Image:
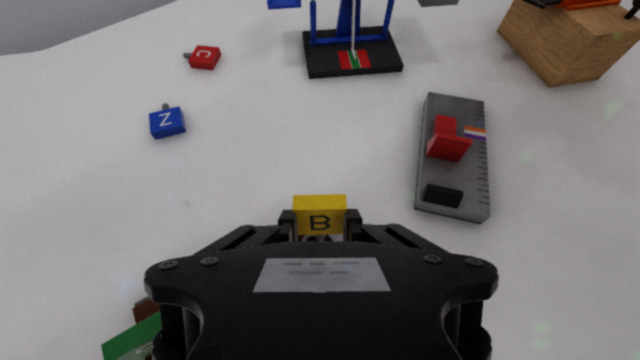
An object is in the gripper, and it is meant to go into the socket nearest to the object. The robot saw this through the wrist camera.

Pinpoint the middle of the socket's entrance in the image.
(313, 243)
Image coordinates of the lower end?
(320, 237)
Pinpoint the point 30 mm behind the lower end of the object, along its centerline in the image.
(319, 207)
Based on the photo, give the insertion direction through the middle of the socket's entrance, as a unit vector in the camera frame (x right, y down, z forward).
[0.00, 0.51, 0.86]
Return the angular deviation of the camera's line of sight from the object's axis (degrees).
29°
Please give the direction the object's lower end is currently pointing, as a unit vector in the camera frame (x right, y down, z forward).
[0.01, 0.65, 0.76]
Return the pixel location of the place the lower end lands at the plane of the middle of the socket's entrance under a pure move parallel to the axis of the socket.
(320, 242)
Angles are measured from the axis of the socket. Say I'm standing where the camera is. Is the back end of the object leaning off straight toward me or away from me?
Away
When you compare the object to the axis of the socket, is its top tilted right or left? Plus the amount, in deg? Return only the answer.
left, 1°
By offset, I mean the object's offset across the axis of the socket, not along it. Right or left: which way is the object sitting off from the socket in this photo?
right
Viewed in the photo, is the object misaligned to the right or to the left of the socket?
Right
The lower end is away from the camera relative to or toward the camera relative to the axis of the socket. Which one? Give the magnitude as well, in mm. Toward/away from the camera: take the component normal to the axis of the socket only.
0 mm
